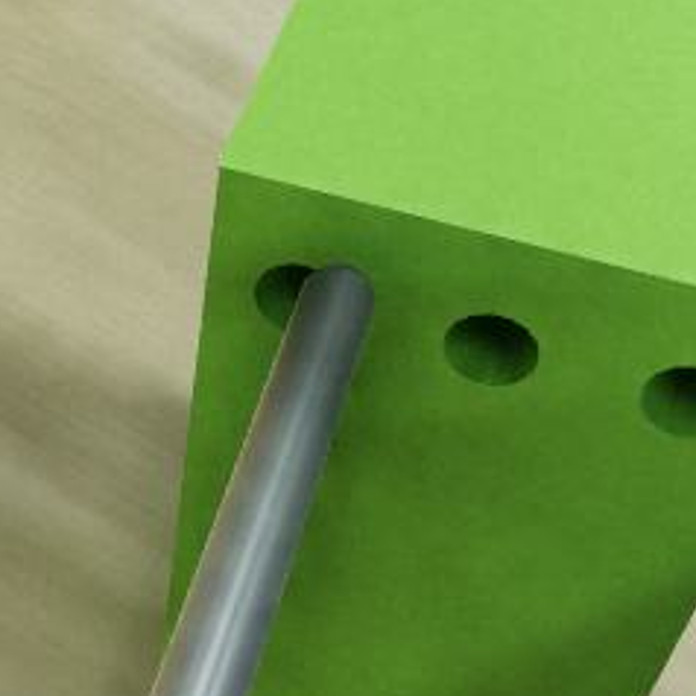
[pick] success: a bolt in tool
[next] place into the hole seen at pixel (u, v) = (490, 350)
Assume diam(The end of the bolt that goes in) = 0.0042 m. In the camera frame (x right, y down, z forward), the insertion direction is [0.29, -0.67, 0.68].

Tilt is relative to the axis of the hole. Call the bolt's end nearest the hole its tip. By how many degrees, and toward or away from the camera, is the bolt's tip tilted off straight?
3.5 degrees, toward the camera.
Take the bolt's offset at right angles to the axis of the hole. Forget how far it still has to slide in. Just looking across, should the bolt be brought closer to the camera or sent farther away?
farther away
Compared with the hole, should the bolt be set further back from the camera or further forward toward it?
Further back
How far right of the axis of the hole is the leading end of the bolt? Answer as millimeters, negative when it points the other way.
-9.2
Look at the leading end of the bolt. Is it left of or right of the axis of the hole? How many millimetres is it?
left, 9.2 mm
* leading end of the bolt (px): (343, 283)
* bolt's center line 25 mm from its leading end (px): (217, 643)
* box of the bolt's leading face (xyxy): [307, 255, 379, 310]
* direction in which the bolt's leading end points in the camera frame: [0.30, -0.71, 0.64]
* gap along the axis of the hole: 1.1 mm
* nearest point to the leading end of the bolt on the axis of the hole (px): (487, 363)
